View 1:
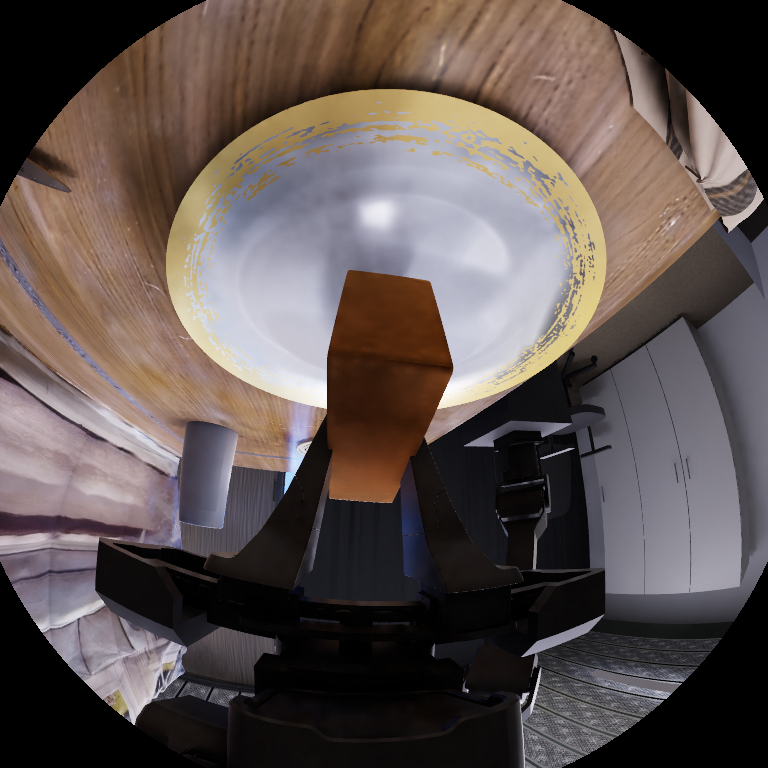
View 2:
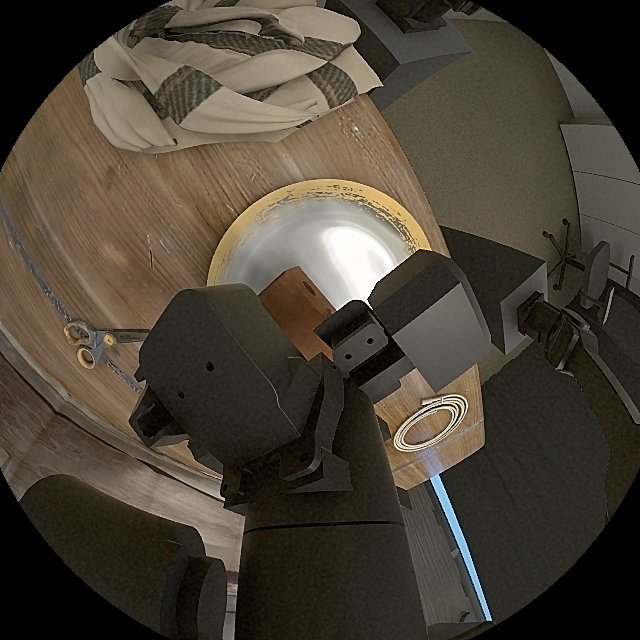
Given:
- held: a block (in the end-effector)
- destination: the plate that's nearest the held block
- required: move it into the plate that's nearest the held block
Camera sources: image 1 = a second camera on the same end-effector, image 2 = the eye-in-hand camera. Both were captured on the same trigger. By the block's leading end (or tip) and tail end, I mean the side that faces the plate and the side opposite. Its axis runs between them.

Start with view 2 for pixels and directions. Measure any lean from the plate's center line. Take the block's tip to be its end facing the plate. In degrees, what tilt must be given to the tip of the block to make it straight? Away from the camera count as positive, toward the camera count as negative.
-15°
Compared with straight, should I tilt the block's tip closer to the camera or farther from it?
Closer to the camera.
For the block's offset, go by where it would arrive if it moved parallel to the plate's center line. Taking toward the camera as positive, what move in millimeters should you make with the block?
-6.6 mm
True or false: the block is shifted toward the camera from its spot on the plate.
True
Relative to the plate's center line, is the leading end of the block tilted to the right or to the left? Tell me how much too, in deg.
Right, 9°
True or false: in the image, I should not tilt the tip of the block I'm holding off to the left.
False
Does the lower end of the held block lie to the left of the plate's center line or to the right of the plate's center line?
Left
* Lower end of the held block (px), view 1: (374, 363)
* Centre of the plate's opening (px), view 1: (387, 335)
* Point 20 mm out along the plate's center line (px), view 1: (388, 364)
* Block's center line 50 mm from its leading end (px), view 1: (371, 449)
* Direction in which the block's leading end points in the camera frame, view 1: [0.00, -0.72, 0.69]
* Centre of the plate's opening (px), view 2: (329, 307)
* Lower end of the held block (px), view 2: (319, 317)
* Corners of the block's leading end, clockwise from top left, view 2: (272, 288), (298, 265), (365, 345), (338, 364)
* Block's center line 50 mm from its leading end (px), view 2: (312, 335)
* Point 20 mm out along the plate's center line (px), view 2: (333, 315)
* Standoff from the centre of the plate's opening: 26.0 mm
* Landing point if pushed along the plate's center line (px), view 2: (316, 305)
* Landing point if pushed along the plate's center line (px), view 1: (374, 322)
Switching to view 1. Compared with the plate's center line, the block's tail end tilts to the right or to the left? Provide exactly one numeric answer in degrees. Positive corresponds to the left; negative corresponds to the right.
1
